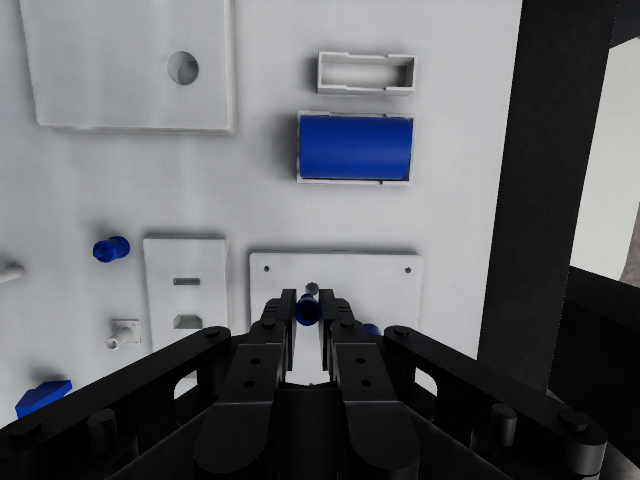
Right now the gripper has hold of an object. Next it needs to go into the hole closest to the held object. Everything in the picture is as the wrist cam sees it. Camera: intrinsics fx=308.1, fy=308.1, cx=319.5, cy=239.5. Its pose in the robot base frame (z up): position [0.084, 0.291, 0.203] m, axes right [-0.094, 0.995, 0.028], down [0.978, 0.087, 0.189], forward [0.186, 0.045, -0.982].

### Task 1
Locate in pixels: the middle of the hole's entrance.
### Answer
(311, 289)

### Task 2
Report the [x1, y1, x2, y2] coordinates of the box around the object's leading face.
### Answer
[299, 293, 314, 307]

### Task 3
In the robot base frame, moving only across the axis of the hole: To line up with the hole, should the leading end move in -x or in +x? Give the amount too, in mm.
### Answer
+x, 1.4 mm

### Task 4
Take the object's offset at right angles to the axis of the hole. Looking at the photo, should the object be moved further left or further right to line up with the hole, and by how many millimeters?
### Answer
Further right, 2.8 mm

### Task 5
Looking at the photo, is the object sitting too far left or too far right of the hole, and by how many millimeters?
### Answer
Too far left, 2.8 mm

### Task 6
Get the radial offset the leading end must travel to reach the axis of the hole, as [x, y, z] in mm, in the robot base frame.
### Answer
[1.4, 2.9, 0.0]

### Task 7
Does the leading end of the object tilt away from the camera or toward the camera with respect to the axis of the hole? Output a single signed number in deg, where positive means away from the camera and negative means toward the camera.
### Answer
10

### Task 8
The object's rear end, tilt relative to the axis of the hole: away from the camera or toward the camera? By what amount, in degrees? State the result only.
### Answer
toward, 10°

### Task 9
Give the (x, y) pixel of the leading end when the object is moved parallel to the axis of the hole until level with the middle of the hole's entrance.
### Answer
(307, 286)

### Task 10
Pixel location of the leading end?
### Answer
(307, 300)

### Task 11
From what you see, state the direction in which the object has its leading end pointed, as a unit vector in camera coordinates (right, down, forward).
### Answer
[-0.05, -0.02, 1.00]

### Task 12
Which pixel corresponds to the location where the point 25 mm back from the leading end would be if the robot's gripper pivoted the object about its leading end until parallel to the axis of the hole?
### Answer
(306, 319)

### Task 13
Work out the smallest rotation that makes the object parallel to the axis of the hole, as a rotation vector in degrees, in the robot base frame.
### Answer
[1, 10, 0]

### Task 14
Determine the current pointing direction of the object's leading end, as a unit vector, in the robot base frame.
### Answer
[0.17, -0.01, -0.99]

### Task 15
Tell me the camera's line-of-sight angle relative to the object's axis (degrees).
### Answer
12°

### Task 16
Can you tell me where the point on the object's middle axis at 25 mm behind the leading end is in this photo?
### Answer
(307, 311)

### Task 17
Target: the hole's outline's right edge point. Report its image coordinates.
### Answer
(318, 289)

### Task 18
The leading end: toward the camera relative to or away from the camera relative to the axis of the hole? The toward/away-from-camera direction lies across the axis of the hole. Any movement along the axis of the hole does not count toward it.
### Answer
toward

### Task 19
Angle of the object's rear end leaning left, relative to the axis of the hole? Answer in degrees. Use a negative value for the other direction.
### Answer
-1

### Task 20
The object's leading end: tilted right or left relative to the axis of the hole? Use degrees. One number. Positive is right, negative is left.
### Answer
-1

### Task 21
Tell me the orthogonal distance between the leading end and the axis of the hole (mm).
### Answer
3.3 mm

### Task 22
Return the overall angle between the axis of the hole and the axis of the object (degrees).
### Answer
10°
